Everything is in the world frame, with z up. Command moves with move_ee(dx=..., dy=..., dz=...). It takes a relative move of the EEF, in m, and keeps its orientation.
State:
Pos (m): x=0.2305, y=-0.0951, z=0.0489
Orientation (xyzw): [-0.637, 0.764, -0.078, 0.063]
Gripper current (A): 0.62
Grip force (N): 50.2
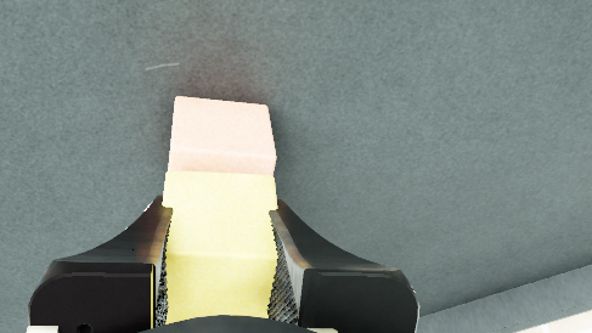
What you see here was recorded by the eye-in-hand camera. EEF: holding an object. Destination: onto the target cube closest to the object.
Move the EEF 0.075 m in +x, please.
move_ee(dx=0.0750, dy=0.0000, dz=0.0000)

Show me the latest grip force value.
50.2 N

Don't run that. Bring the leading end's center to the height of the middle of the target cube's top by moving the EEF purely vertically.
move_ee(dx=0.0000, dy=0.0000, dz=-0.0027)
